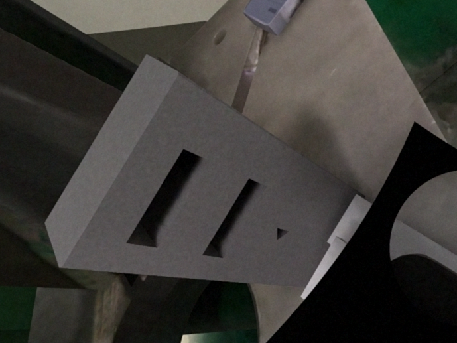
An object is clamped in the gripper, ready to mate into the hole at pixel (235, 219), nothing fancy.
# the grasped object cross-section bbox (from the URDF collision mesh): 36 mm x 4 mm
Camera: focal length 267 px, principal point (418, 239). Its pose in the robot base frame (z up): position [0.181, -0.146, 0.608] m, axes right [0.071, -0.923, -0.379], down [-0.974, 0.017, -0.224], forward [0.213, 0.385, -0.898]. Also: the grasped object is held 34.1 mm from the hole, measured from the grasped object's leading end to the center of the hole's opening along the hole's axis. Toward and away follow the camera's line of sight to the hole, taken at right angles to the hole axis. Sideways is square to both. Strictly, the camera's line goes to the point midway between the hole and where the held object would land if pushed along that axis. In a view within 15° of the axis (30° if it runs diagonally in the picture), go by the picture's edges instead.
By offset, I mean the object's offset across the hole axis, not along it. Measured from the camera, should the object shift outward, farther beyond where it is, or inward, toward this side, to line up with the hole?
Inward
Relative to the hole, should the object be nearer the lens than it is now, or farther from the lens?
Nearer
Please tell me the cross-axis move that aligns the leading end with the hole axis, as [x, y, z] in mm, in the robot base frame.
[0.7, -0.4, 28.9]
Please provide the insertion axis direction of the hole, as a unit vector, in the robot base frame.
[0.50, 0.86, 0.00]
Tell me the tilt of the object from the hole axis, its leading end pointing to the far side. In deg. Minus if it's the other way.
-1
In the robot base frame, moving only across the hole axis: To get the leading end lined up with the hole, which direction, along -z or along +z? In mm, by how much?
+z, 28.9 mm
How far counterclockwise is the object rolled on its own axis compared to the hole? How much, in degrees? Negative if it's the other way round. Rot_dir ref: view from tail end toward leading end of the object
2
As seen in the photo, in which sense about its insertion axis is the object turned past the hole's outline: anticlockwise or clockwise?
anticlockwise
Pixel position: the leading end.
(321, 266)
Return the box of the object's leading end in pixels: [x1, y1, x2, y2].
[300, 236, 341, 296]
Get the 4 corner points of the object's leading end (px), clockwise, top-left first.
(336, 236), (341, 237), (306, 296), (300, 296)
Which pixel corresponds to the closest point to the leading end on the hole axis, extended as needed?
(273, 255)
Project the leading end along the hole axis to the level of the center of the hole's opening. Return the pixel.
(285, 235)
